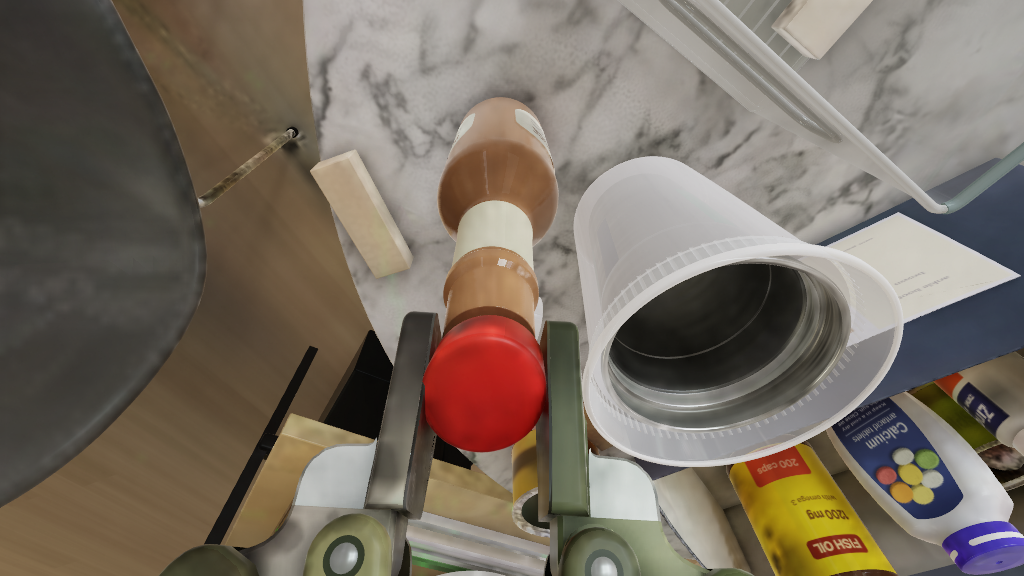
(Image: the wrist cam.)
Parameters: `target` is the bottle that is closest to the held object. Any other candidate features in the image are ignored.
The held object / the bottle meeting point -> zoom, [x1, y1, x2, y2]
[400, 270, 590, 460]
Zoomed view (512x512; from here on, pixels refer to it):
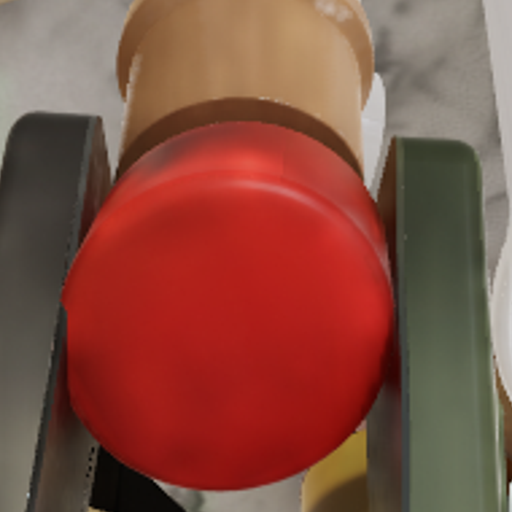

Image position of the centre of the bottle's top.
(239, 198)

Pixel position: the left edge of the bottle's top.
(111, 196)

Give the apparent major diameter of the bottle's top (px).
254

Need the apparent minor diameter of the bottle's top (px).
190

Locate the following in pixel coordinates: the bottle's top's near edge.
(242, 96)

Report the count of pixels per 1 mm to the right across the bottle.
11.3

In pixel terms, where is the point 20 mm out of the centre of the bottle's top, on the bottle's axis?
(235, 380)

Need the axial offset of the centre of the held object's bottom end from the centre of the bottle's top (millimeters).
10.3

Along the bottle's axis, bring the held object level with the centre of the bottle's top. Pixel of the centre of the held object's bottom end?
(239, 184)

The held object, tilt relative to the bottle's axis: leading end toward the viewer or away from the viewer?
Away

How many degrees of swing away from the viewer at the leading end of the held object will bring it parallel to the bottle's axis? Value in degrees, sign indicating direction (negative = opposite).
-20

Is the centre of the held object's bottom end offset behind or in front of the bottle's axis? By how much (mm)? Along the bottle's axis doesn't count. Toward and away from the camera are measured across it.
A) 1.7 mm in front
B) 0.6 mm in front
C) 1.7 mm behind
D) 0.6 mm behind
A
